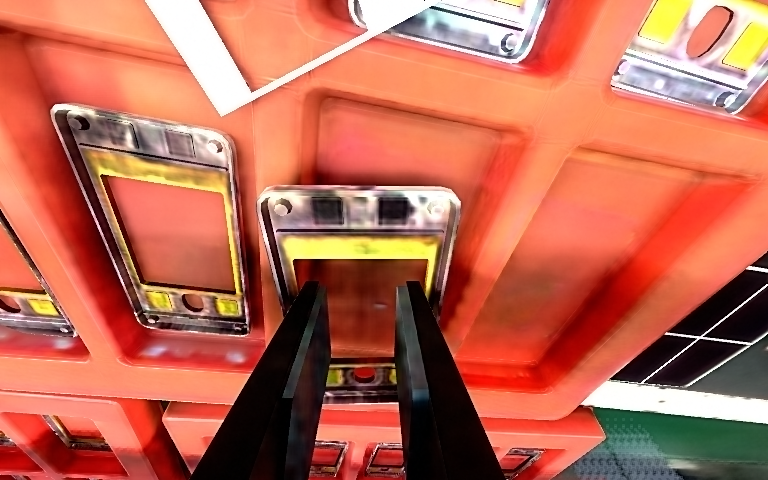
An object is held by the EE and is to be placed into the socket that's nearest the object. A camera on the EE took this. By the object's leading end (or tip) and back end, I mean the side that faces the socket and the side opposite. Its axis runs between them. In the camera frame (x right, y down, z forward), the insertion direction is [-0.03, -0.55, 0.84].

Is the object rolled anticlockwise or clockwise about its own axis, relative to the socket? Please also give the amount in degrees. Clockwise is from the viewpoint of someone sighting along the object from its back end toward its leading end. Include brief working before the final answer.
Across its leading end, its midline runs from (290, 318) to (435, 317)
Matched to the socket, that would run from (289, 310) to (433, 324)
So it's rolled about 9° anticlockwise
Answer: 9 degrees anticlockwise

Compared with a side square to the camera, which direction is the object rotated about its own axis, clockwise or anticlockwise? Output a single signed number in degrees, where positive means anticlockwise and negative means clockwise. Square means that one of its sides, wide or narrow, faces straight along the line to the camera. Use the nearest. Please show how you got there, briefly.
Across its leading end, its midline runs from (290, 318) to (435, 317)
Square to the camera, that would run from (289, 316) to (434, 319)
So it's rolled about 2° anticlockwise
Answer: +2

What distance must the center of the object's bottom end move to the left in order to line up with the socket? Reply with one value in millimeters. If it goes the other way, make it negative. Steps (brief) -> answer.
Leading end at (363, 317), socket at (380, 287)
Gap along the axis ≈ 14.7 mm
Pushed straight in, it lands at (364, 287)
Its miss has a component of 16.0 px to the left
Scale that way ≈ 2.61 px/mm
Offset = 16.0 / 2.61 = 6.1 mm
Answer: -6.1

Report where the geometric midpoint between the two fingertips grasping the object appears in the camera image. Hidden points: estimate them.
(363, 322)

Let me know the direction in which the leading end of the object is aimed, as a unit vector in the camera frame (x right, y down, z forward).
[-0.03, -0.55, 0.84]

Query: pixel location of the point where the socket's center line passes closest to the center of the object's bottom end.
(381, 317)
